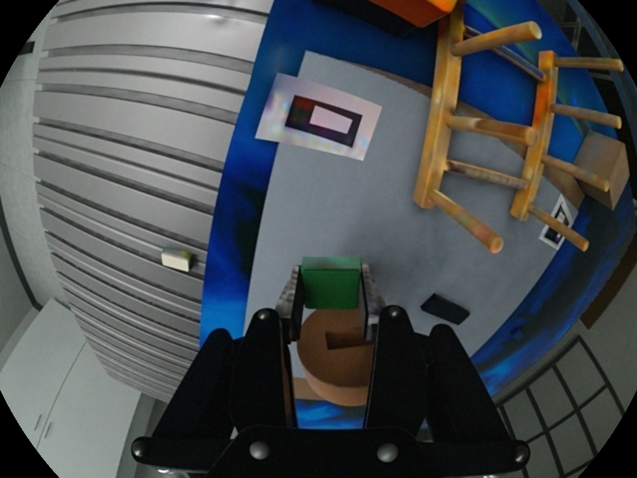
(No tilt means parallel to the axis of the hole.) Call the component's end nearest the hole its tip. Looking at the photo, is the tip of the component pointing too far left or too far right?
It's pointing too far left.
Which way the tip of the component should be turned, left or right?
It should be turned to the right.
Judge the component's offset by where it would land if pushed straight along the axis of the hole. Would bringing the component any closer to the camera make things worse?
No
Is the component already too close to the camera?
No
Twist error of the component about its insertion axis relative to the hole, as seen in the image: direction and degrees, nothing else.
clockwise 6°
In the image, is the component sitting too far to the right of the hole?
No
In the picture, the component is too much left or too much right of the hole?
Too much left
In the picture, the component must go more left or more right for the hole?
More right
